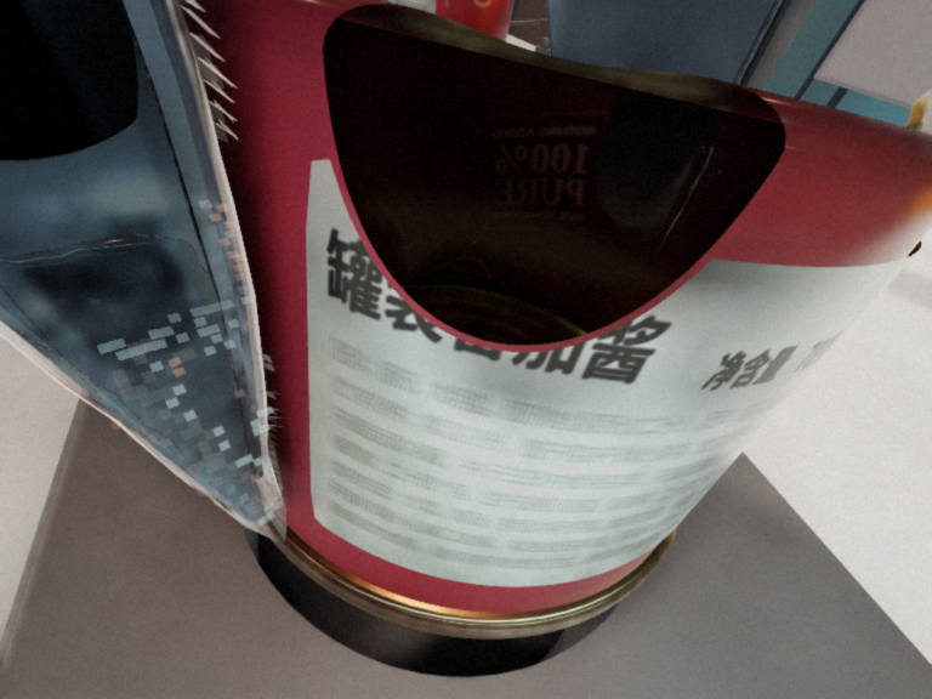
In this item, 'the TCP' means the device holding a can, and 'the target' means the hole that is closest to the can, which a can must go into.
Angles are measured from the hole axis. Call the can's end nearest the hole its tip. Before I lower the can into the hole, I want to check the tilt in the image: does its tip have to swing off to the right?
No
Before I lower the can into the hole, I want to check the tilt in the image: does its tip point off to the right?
Yes
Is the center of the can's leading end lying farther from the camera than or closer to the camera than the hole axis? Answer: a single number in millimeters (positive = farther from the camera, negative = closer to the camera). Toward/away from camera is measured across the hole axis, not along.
0.4
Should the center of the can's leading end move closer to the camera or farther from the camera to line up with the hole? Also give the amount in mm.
0.4 mm closer
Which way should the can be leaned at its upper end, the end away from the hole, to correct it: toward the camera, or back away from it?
Toward the camera
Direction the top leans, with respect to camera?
Away from the camera.
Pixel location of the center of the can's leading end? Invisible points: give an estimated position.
(466, 406)
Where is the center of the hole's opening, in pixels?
(457, 428)
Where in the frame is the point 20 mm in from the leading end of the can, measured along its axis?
(502, 269)
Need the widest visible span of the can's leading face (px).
447
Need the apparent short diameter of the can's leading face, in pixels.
331
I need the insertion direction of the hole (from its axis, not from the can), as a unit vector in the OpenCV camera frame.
[-0.20, 0.71, 0.67]
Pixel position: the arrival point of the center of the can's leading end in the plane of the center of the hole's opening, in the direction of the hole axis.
(459, 426)
